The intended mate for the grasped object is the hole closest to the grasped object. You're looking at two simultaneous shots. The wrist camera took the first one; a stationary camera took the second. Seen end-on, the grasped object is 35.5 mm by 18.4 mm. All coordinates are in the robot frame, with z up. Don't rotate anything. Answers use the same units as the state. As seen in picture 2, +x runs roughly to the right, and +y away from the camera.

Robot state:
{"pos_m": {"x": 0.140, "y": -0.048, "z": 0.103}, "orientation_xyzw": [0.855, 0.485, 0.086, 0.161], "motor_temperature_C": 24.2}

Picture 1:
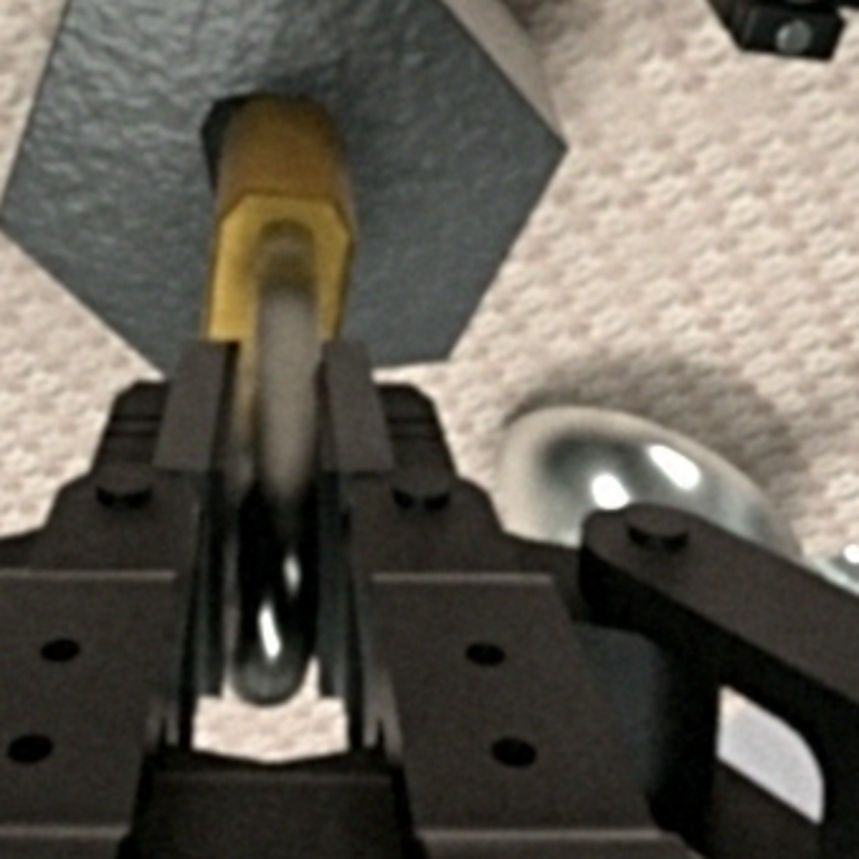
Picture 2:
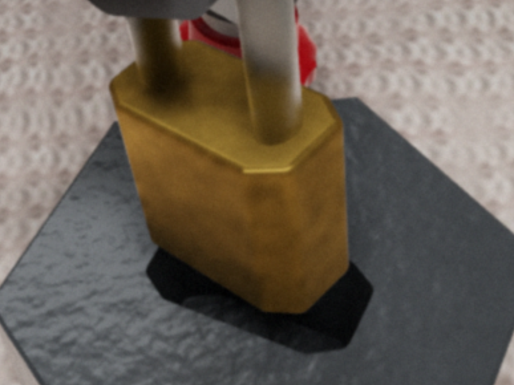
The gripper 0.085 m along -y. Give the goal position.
{"x": 0.140, "y": -0.133, "z": 0.103}
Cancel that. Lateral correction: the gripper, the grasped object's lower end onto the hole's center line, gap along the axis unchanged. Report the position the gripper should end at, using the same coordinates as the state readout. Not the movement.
{"x": 0.143, "y": -0.050, "z": 0.103}
